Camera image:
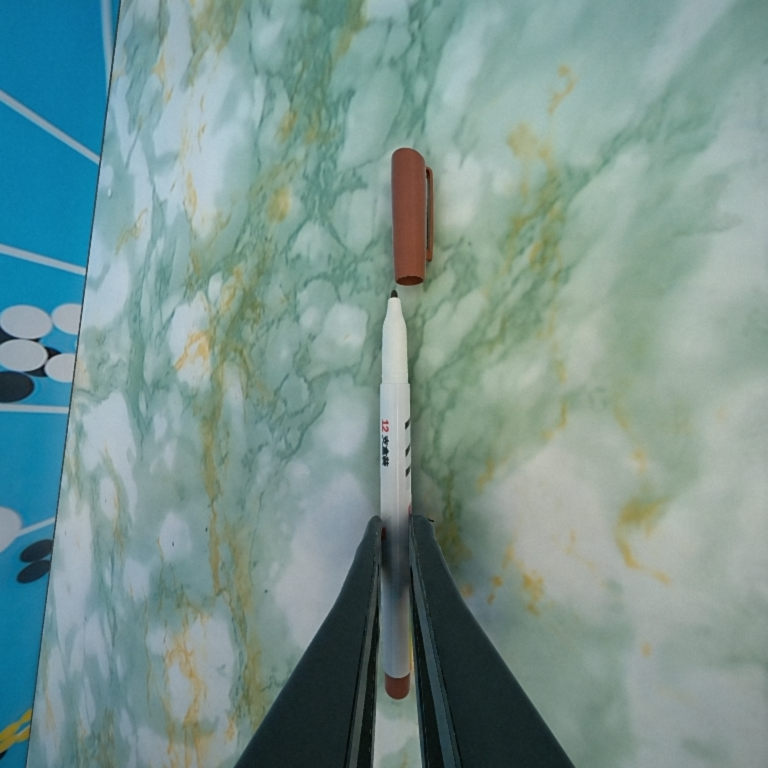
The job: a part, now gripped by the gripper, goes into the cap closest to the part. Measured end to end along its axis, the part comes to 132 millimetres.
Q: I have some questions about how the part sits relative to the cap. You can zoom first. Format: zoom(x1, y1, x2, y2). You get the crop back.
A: zoom(320, 250, 440, 370)
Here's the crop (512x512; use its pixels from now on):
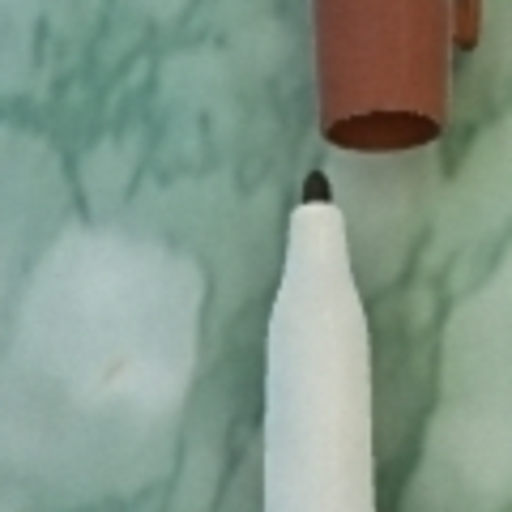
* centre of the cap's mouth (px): (383, 132)
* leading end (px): (316, 170)
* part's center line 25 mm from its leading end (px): (318, 476)
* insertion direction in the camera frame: [-0.01, -1.00, -0.02]
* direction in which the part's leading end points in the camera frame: [-0.01, -1.00, 0.04]
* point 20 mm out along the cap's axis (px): (385, 378)
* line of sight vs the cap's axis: 71°
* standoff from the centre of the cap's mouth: 3.1 mm
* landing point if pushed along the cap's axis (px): (315, 132)
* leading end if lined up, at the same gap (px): (383, 170)
